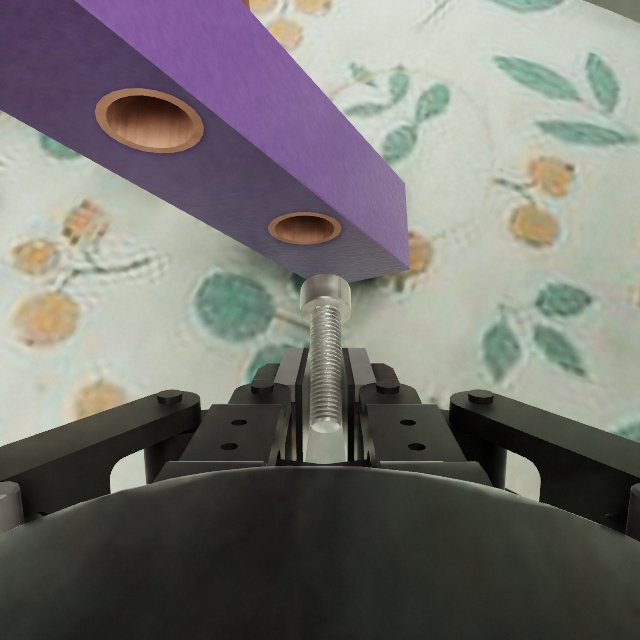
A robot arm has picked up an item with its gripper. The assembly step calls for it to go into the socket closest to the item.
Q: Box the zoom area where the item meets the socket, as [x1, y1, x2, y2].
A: [100, 170, 460, 530]
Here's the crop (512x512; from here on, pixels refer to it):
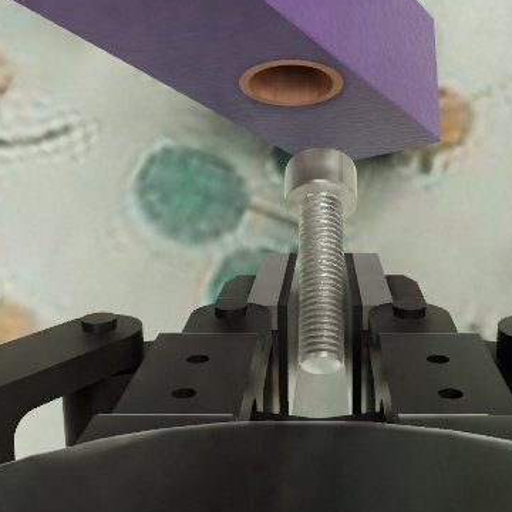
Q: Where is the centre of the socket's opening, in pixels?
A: [291, 84]
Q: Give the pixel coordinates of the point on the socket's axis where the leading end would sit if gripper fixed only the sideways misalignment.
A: [291, 169]
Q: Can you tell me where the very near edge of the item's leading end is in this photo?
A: [321, 145]
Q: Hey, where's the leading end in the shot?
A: [320, 169]
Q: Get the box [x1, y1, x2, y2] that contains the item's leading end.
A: [285, 146, 356, 191]
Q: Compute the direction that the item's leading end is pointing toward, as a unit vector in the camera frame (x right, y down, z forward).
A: [0.00, -0.80, 0.60]
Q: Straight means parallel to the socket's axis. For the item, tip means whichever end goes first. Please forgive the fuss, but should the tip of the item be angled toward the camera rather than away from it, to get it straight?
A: Yes
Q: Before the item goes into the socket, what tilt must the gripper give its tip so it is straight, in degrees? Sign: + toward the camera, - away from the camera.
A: +20°
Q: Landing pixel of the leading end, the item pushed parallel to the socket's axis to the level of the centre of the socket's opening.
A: [319, 83]
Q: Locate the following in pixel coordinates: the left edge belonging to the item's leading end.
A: [285, 169]
